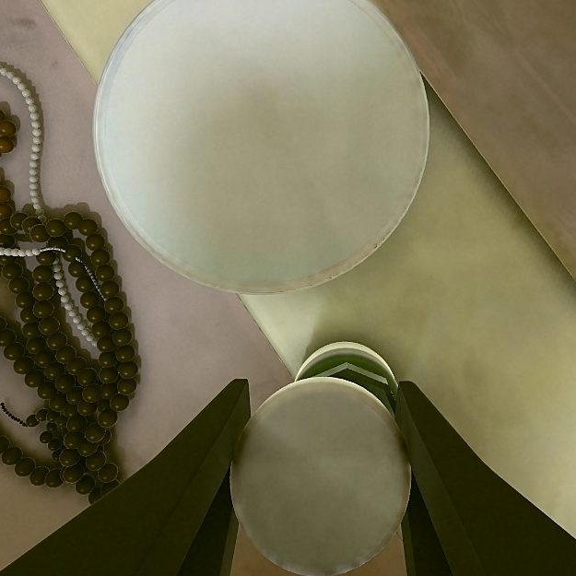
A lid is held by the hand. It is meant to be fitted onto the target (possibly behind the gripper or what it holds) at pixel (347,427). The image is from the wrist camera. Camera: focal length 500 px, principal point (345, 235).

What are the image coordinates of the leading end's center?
(322, 464)
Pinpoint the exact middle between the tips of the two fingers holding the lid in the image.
(323, 402)
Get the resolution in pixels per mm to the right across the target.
4.2
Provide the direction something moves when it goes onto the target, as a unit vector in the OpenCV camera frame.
[-0.03, 0.03, 1.00]
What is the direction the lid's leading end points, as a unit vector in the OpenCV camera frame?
[-0.02, 0.19, 0.98]
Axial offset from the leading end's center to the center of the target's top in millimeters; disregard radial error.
21.1 mm
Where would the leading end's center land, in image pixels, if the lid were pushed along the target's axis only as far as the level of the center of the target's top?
(324, 425)
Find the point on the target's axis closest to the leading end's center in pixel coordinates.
(350, 465)
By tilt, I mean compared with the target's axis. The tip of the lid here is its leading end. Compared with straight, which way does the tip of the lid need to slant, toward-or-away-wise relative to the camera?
Toward the camera
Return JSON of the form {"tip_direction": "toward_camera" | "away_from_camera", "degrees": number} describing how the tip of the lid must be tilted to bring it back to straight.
{"tip_direction": "toward_camera", "degrees": 9}
